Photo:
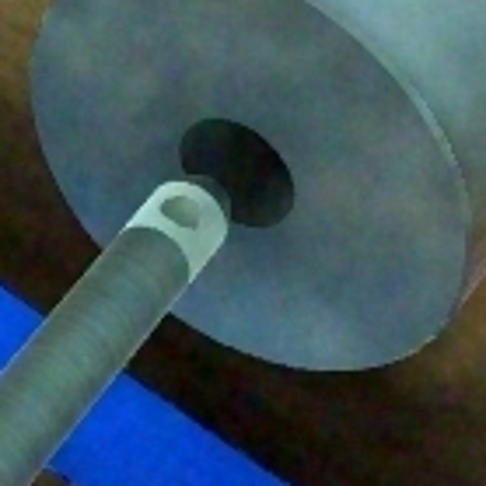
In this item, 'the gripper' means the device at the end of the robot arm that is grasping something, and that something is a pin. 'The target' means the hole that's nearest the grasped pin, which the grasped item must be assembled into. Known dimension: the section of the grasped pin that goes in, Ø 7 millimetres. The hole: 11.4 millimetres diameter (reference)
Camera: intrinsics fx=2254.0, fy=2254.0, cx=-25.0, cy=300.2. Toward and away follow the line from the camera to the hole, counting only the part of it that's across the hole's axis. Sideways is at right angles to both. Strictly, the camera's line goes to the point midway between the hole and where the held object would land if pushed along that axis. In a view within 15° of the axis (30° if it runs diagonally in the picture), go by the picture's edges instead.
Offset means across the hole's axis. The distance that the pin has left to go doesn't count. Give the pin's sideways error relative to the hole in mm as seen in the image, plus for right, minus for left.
-1 mm
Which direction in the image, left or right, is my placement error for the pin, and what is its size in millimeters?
Left, 1 mm
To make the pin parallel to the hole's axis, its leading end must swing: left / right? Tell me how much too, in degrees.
right, 2 degrees
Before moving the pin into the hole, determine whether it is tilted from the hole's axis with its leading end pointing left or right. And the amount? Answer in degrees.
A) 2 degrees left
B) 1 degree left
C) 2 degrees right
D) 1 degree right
A
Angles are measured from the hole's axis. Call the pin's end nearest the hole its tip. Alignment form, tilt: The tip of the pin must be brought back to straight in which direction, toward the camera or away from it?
The tip must be brought back 9° toward the camera.
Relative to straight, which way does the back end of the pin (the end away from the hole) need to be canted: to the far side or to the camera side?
Far side
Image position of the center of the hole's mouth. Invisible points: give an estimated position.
[236, 173]
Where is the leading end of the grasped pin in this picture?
[205, 196]
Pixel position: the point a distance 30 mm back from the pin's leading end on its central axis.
[37, 400]
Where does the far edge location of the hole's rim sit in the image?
[207, 205]
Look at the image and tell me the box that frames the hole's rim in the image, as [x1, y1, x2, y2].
[179, 117, 294, 228]
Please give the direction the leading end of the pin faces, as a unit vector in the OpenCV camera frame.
[0.49, -0.54, 0.68]
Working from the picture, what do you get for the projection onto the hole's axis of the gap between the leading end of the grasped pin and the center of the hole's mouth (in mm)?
4 mm
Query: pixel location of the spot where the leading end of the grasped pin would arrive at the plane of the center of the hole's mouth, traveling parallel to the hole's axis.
[230, 168]
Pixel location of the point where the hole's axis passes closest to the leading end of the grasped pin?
[211, 201]
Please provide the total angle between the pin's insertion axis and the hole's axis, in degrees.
10 degrees
